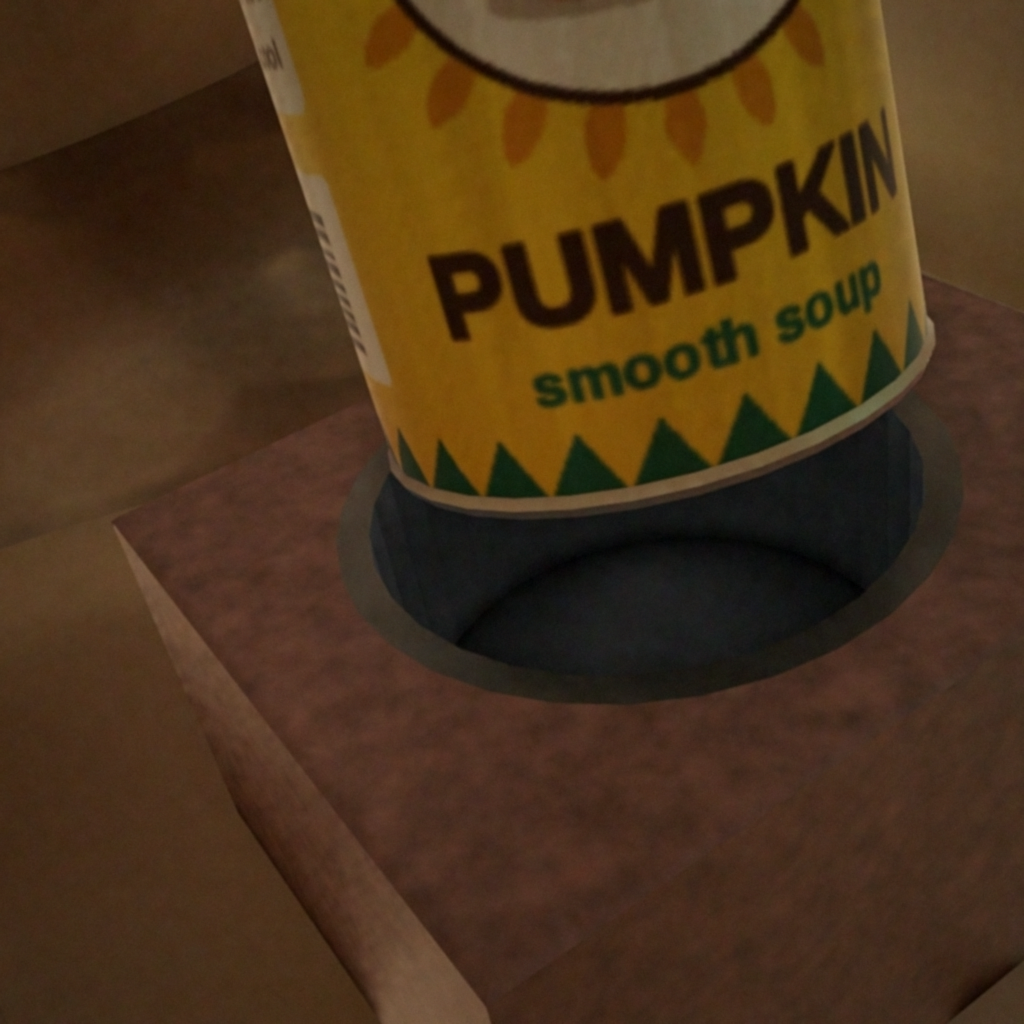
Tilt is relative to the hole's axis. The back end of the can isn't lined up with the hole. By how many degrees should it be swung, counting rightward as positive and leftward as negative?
+6°
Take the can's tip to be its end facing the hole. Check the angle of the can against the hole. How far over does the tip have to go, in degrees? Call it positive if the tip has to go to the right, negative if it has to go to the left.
-6°
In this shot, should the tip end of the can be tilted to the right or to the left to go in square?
It should be tilted to the left.
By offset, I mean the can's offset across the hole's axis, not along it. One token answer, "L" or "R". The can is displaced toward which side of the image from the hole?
R
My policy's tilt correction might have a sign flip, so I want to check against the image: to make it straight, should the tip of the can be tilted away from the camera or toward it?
The tip should be tilted away from the camera.
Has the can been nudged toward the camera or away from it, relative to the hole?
Away from it
